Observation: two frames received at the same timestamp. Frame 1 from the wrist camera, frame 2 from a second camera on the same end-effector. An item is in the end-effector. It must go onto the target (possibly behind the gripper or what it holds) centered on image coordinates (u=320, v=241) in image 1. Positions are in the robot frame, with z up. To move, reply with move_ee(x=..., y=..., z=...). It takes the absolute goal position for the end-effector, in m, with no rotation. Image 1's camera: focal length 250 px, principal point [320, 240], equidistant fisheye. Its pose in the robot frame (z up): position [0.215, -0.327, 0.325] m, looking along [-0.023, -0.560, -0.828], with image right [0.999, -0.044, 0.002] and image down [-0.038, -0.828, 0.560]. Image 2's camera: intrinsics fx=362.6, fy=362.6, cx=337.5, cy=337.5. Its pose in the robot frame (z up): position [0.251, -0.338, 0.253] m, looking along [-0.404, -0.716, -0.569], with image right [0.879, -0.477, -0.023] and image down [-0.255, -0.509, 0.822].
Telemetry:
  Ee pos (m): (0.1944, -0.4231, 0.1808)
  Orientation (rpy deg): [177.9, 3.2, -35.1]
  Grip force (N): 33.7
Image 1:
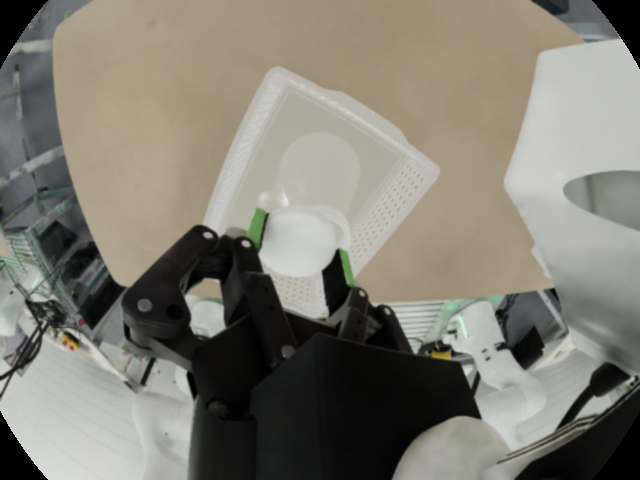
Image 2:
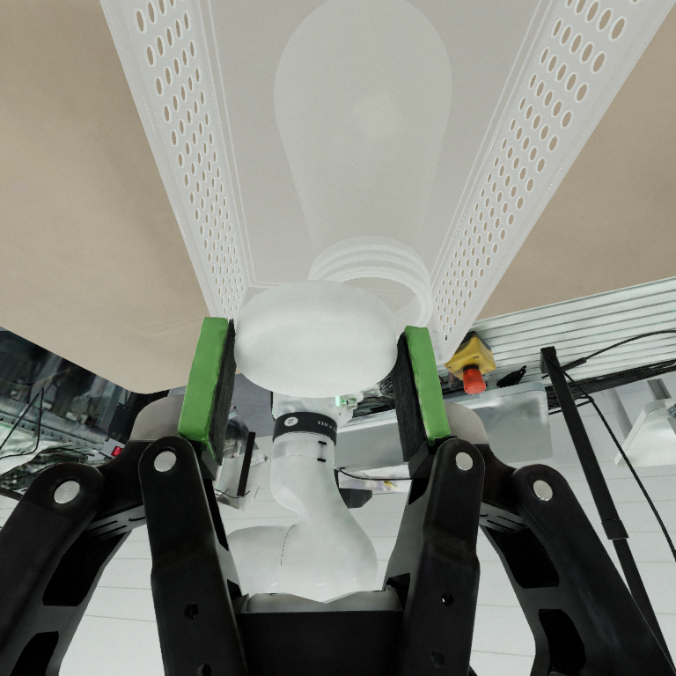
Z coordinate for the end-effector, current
0.1808
